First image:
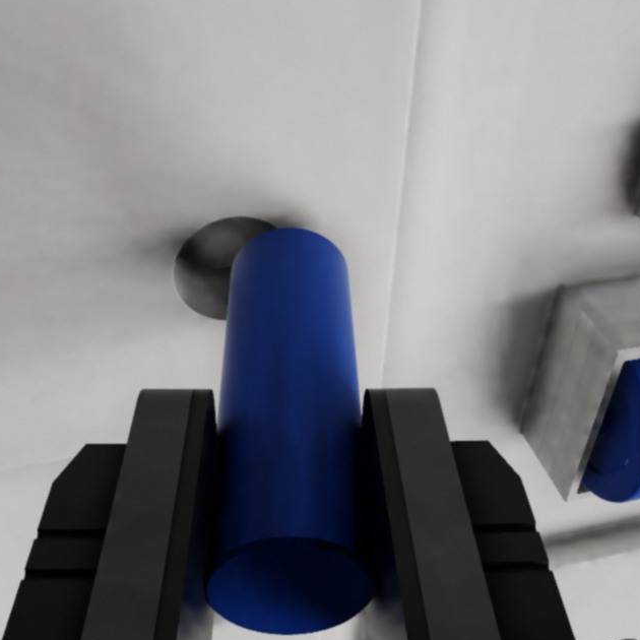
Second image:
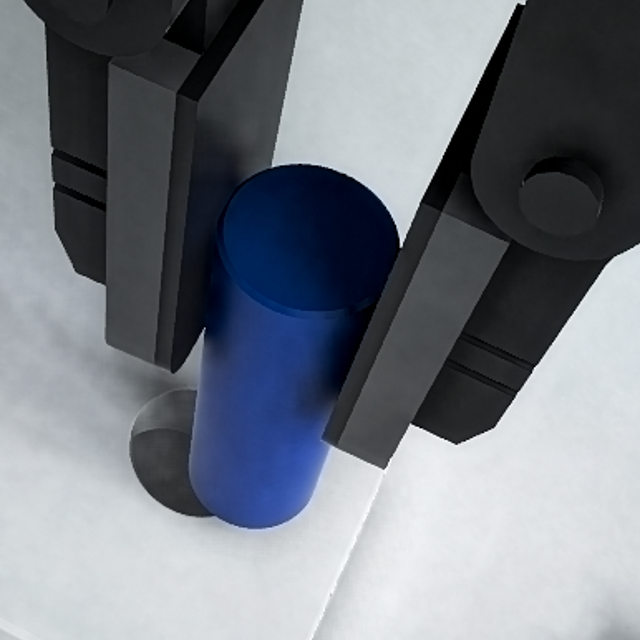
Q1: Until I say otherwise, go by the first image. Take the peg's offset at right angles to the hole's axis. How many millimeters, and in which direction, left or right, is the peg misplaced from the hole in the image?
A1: 6.8 mm, right
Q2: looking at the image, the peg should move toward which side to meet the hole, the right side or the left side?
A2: the left side
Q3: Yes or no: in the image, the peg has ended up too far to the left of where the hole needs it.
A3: No
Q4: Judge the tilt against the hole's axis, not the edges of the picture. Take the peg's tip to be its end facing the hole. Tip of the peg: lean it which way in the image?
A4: Left
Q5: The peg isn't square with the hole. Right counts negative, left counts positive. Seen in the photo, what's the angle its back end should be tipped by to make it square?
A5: -13°
